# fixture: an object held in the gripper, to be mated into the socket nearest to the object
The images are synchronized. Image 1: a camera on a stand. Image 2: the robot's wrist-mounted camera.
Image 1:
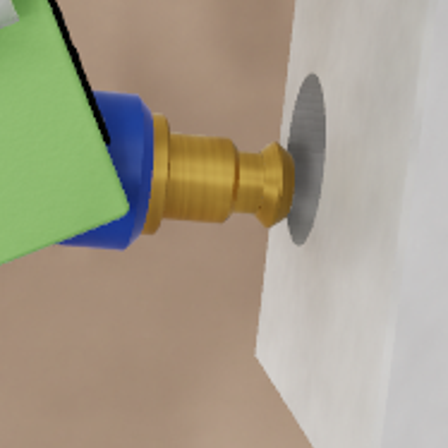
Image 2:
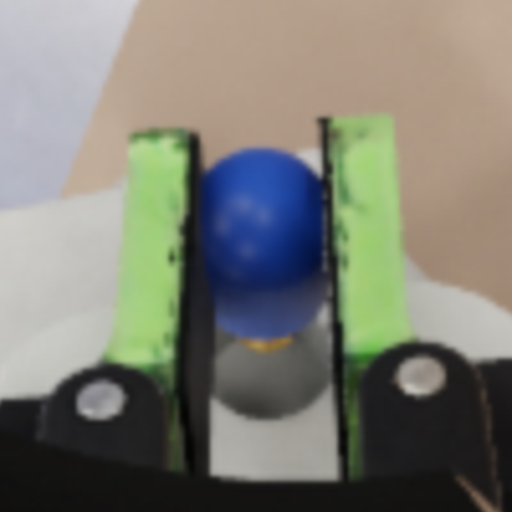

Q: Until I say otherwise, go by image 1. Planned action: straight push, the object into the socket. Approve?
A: Not yet. Move the object 0.0032 m toward the top of the picture and 0.0011 m nearer to the camera. Then push it straight in.
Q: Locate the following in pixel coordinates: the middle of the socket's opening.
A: (304, 159)
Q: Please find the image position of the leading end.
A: (287, 186)
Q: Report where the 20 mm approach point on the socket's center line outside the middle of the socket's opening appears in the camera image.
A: (131, 145)
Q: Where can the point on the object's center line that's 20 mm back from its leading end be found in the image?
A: (116, 171)
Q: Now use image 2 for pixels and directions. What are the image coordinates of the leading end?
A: (265, 319)
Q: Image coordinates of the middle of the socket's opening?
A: (267, 347)
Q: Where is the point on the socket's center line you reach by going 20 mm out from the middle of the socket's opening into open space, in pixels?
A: (267, 294)
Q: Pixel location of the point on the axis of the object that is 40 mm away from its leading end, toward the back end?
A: (259, 205)
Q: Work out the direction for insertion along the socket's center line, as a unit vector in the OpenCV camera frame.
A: [-0.03, 0.55, 0.83]
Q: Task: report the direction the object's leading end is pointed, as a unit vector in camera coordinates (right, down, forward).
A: [-0.01, 0.54, 0.84]
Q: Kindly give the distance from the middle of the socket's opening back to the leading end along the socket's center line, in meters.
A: 0.0015 m
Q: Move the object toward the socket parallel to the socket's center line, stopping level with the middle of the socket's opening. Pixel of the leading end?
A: (265, 323)
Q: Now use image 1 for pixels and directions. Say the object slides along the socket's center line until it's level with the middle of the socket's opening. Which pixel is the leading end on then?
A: (300, 187)
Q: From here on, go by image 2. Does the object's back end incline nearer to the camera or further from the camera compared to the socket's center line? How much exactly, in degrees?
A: Nearer, 1°
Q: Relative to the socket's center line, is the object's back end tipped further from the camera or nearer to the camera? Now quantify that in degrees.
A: Nearer, 1°
